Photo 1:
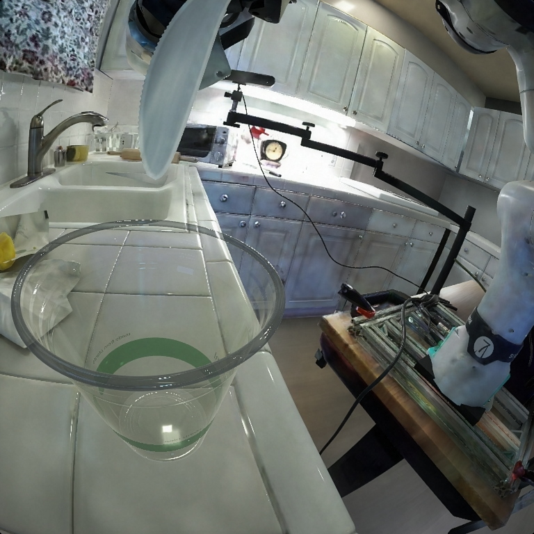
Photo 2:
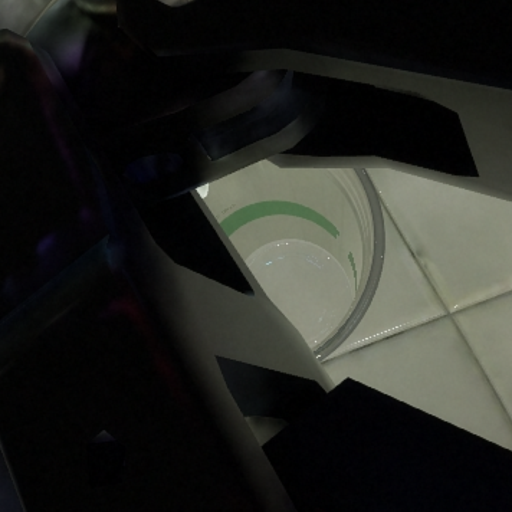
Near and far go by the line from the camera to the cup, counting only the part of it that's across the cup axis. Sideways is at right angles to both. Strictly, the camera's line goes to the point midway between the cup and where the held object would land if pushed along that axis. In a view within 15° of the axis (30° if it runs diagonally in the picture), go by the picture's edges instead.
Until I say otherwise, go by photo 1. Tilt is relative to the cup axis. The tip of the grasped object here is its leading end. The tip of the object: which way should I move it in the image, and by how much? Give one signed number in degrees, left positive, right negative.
-7°

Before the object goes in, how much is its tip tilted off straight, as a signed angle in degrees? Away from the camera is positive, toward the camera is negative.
-5°

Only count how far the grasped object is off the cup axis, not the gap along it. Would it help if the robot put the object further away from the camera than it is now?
Yes

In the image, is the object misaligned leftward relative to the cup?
No

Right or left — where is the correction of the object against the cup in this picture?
Left
